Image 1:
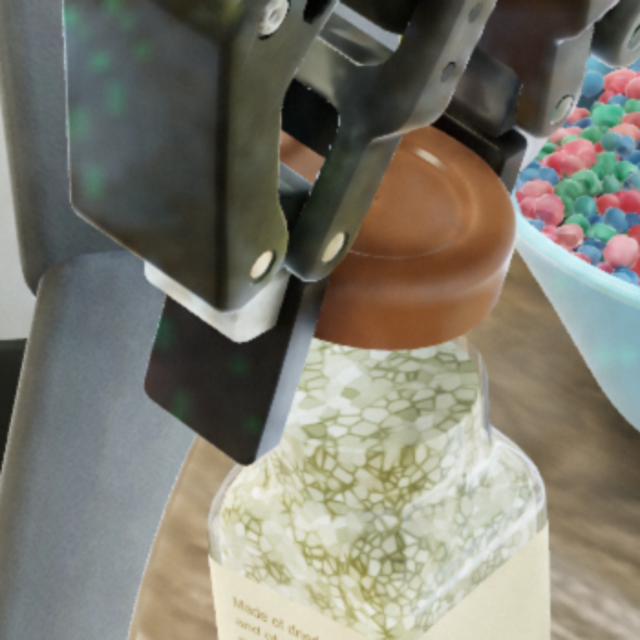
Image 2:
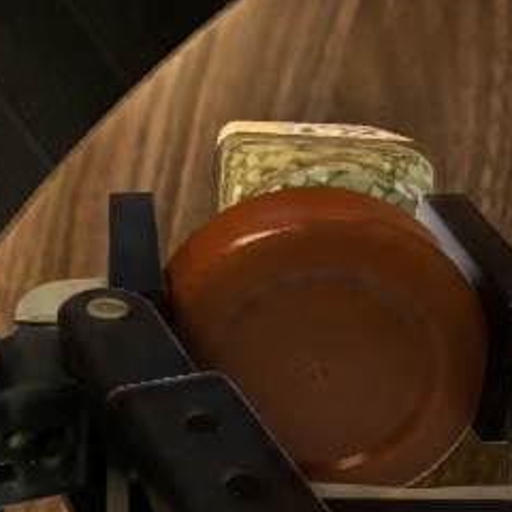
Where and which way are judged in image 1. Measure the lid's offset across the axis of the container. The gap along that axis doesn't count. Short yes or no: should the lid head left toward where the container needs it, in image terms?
No
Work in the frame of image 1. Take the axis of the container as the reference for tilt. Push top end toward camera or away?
away
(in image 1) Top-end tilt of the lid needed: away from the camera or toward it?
The top end needs tilting 4° away from the camera.
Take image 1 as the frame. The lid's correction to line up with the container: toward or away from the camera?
Away
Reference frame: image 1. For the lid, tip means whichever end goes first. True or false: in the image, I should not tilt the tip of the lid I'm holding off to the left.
True
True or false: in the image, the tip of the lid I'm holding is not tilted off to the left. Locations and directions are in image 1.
False
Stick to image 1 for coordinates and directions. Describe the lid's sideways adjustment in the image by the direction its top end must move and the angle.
Left, 14°
